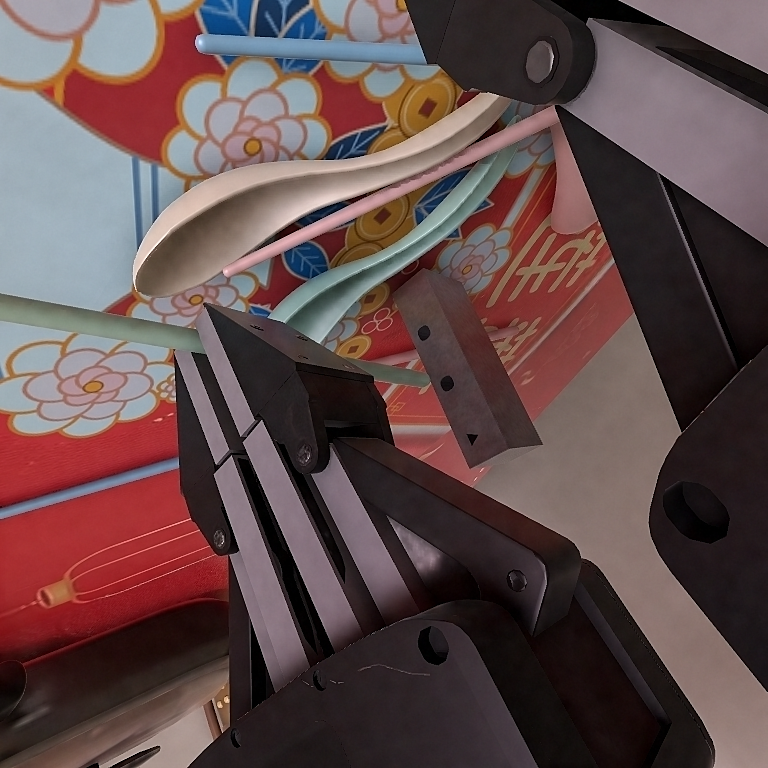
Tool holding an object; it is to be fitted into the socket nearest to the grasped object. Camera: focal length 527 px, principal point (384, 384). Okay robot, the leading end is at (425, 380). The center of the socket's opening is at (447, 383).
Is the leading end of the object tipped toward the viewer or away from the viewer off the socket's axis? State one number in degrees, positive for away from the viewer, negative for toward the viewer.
1

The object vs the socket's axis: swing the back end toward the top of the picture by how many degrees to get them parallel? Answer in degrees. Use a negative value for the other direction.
-3

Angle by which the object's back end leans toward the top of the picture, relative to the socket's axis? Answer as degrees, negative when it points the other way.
3

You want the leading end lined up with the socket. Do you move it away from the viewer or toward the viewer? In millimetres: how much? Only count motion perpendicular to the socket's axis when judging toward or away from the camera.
away, 2.8 mm

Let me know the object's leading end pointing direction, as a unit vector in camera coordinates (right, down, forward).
[0.61, 0.09, 0.79]

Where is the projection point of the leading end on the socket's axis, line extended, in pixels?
(420, 381)

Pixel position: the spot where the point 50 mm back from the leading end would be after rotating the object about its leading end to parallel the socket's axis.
(343, 373)

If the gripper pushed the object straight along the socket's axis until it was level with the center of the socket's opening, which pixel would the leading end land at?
(452, 382)

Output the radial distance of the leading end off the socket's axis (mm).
2.9 mm
